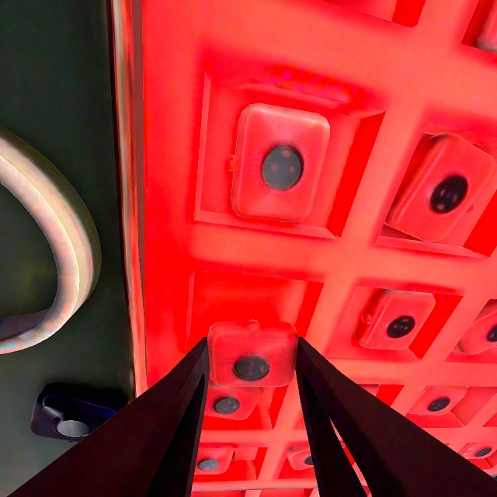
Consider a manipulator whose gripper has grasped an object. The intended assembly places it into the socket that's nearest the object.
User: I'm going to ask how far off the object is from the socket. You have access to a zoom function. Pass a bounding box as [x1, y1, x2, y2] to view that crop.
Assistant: [130, 220, 350, 440]
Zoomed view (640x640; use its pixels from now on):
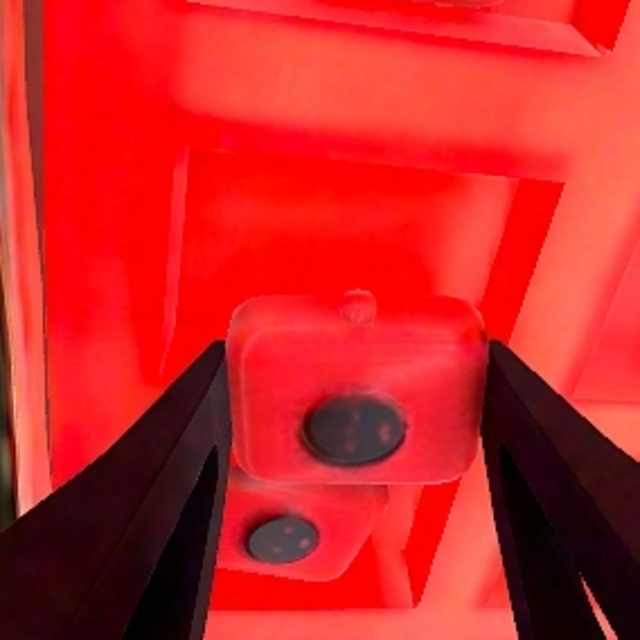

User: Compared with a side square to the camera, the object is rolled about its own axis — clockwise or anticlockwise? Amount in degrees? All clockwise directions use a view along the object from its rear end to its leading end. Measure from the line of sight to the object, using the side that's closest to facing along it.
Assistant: Clockwise, 2°

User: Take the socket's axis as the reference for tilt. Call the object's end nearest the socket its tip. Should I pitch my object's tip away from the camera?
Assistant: No.

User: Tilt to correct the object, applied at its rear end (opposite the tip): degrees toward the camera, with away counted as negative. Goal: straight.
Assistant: -3°

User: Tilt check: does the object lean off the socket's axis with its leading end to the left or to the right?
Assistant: Right

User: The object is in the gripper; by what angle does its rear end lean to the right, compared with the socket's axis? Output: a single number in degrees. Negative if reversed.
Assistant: -5

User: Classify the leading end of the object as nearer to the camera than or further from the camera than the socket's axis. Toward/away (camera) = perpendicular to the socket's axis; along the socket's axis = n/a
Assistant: Further

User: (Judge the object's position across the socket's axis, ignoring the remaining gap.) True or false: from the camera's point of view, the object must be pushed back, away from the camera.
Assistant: False

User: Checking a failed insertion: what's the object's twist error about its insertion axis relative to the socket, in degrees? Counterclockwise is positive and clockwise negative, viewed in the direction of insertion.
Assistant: 9°

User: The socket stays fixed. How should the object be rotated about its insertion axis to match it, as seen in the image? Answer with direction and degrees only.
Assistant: clockwise 9 degrees
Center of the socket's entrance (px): (353, 286)
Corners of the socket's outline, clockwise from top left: (174, 142), (566, 181), (489, 395), (157, 382)
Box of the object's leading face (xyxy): [228, 288, 486, 445]
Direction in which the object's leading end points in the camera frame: [0.00, -0.37, 0.93]
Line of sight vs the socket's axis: 42°
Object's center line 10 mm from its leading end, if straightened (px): (363, 424)
